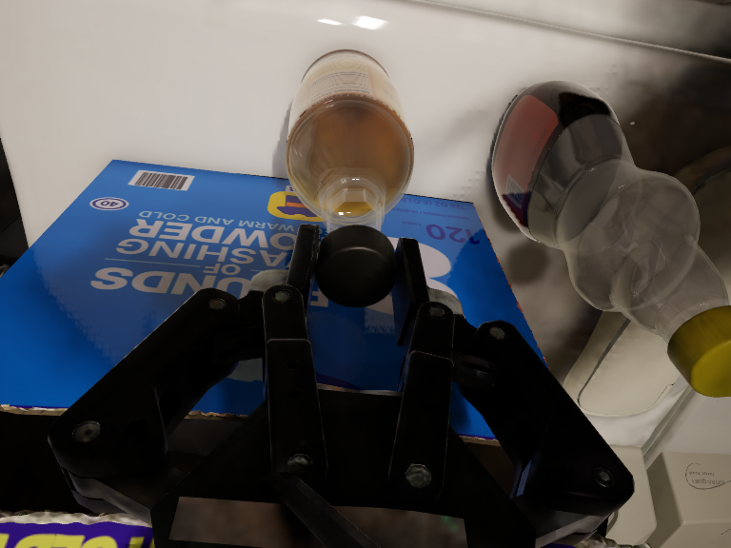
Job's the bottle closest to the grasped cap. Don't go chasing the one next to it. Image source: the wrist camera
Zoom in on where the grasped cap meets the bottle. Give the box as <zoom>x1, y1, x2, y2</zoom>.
<zoom>270, 170, 400, 300</zoom>
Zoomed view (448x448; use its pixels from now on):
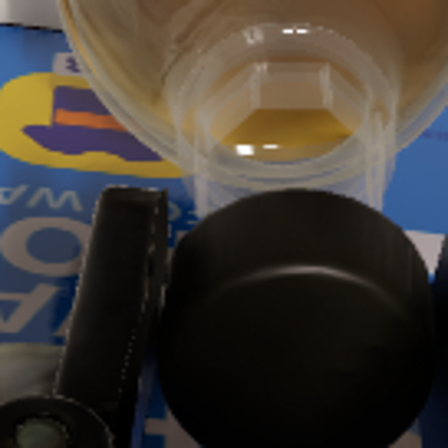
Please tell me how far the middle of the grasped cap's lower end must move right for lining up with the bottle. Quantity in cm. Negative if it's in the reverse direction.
0.0
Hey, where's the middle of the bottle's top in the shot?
(290, 184)
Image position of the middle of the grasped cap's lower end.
(295, 302)
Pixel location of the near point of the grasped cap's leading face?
(289, 186)
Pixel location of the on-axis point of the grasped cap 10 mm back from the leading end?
(296, 358)
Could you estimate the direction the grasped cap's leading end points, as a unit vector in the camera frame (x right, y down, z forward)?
[-0.03, -0.61, 0.79]
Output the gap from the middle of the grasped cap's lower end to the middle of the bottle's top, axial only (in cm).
2.6 cm
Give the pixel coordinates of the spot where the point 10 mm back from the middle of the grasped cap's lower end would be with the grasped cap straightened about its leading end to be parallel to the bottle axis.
(298, 354)
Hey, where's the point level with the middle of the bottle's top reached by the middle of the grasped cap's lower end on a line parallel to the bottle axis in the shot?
(289, 184)
